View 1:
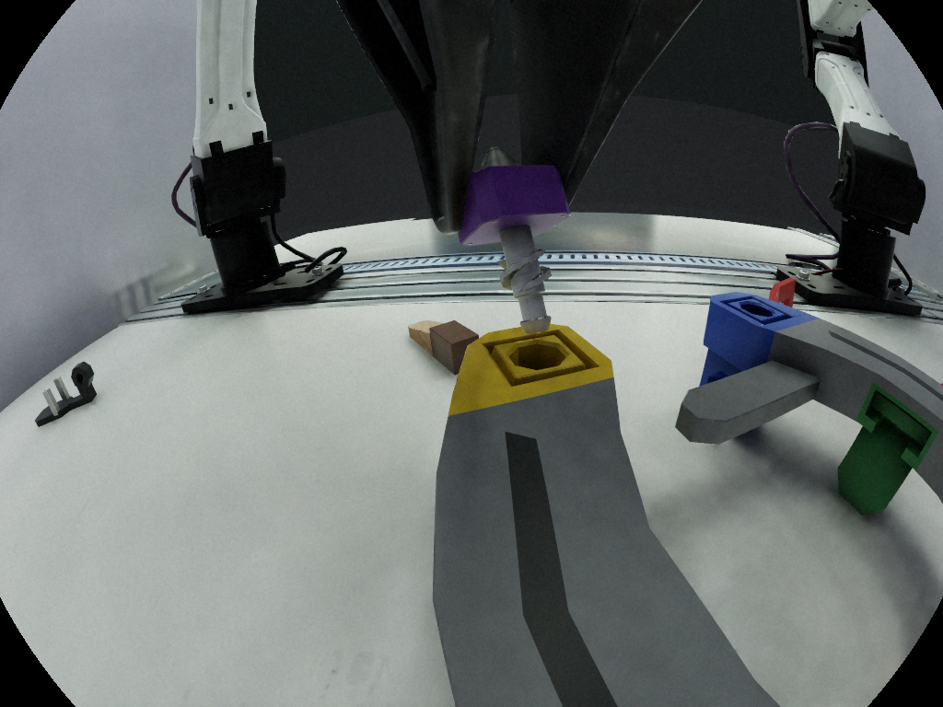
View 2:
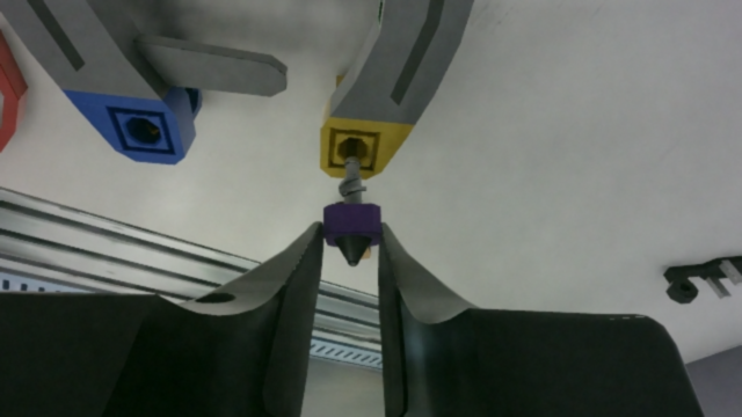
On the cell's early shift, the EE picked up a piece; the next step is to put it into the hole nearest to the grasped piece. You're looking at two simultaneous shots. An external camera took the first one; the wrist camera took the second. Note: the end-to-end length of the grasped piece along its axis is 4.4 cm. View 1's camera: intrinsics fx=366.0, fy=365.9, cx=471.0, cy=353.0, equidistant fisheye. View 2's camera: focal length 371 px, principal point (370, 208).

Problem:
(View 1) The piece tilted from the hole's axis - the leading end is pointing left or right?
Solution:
Right
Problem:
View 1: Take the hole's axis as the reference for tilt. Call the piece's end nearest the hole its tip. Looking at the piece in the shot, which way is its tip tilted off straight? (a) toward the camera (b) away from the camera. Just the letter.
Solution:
a
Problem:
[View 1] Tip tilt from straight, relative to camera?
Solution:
22° toward the camera.
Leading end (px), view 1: (537, 332)
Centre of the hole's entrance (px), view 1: (537, 353)
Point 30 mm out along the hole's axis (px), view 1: (534, 217)
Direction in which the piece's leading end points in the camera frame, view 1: [0.22, 0.97, 0.07]
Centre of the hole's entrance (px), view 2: (353, 151)
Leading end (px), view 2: (352, 159)
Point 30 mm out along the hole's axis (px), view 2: (353, 201)
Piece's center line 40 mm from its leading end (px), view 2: (353, 255)
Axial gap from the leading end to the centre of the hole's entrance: 5.1 mm
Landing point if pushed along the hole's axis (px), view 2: (352, 151)
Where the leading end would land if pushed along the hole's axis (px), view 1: (538, 352)
